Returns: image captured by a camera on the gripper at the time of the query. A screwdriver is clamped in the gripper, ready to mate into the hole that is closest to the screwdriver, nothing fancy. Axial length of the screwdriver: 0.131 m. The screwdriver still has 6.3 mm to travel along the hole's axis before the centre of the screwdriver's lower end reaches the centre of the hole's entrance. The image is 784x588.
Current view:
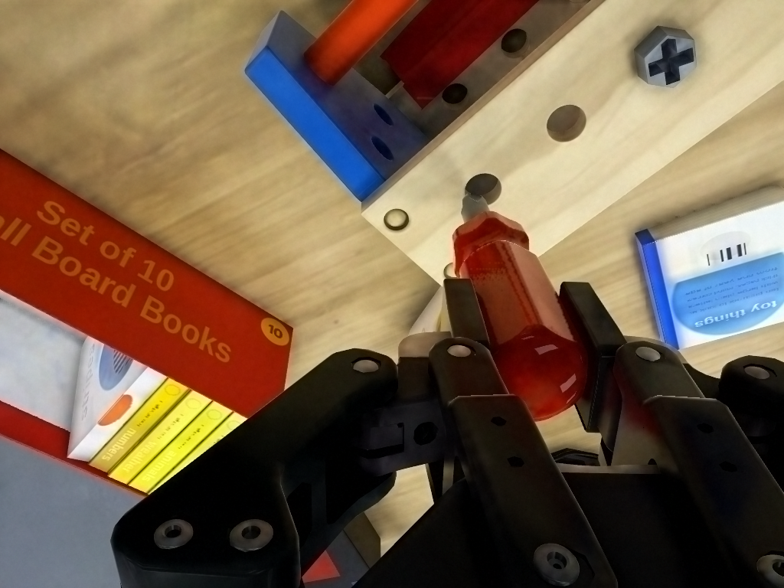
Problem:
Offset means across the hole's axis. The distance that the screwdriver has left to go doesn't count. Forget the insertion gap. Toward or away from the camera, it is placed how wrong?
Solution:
Too much toward the camera
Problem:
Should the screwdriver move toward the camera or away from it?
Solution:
away
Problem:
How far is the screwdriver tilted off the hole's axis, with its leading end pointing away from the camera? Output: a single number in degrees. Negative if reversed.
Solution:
11
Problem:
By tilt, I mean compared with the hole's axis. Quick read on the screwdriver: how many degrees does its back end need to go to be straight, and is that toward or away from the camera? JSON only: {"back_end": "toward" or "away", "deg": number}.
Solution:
{"back_end": "away", "deg": 11}
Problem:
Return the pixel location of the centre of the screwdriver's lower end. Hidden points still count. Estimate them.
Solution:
[470, 197]
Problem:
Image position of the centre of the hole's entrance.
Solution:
[483, 190]
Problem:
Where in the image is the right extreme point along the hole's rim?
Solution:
[501, 185]
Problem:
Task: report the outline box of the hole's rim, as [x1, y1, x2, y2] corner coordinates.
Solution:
[465, 173, 501, 206]
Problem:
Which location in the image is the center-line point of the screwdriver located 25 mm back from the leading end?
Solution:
[477, 218]
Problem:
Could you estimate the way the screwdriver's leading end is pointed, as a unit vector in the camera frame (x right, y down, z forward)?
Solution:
[0.00, -0.44, 0.90]
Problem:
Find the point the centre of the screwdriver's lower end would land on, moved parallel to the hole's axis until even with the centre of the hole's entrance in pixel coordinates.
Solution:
[468, 189]
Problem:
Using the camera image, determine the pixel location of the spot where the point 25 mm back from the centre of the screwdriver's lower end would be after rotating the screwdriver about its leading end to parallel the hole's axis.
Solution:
[478, 230]
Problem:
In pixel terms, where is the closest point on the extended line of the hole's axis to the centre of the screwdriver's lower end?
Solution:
[485, 197]
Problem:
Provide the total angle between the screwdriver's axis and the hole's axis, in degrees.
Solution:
11
